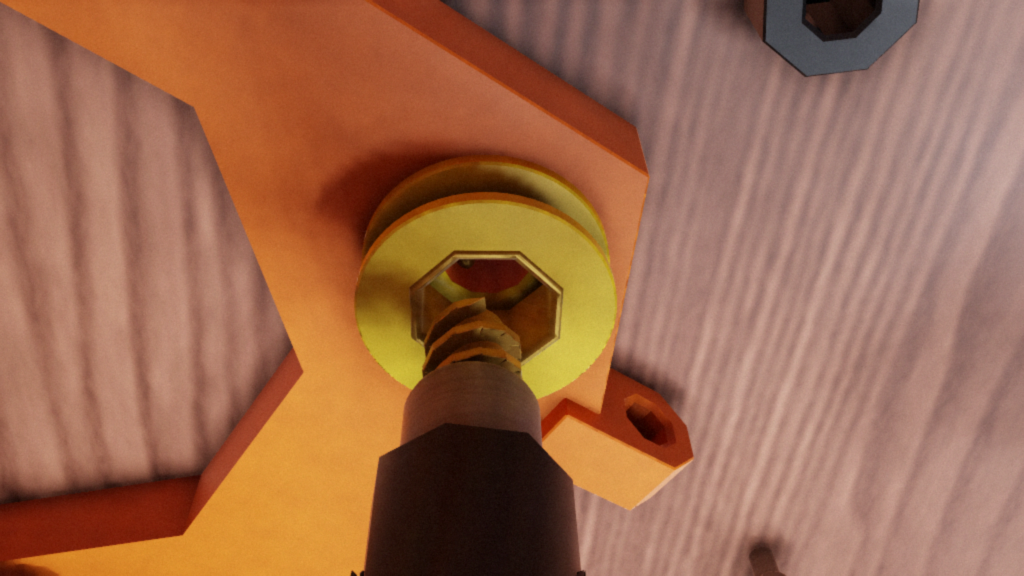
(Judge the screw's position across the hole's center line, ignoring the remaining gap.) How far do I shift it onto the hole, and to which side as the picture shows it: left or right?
1.6 mm to the right

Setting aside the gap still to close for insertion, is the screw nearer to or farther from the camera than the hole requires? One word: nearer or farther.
farther
